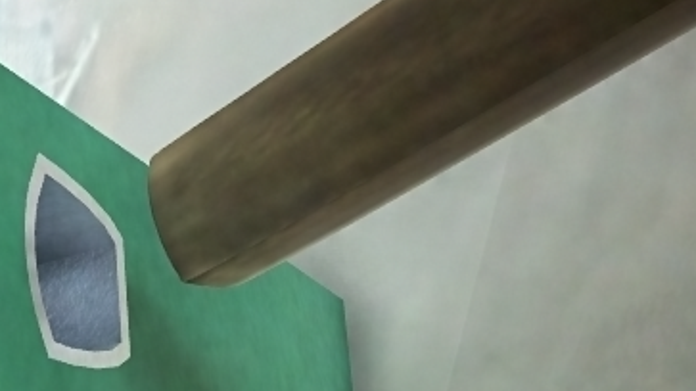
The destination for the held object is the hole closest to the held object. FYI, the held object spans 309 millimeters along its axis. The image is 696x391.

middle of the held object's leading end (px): [189, 231]
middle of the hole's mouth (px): [78, 271]
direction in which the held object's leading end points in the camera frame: [-0.71, 0.39, 0.59]
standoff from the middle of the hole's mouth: 1.19 cm
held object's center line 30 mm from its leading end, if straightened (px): [483, 152]
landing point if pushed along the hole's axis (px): [88, 259]
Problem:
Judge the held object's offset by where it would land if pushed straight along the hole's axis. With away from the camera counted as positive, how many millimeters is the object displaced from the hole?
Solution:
2.9 mm
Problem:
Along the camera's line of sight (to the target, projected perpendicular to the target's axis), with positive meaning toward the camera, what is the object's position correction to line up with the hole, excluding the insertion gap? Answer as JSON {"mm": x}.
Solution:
{"mm": 2.9}
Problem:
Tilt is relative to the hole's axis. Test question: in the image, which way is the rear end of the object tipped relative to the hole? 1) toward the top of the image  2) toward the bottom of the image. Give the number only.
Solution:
1
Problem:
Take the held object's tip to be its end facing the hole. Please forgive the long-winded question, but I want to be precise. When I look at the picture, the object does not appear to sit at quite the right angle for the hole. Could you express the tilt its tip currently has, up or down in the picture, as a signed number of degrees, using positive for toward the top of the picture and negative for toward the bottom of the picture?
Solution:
-14°
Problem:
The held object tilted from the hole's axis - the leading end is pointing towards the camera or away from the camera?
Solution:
away
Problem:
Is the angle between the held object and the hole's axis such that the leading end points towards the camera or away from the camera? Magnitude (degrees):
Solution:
away, 6°
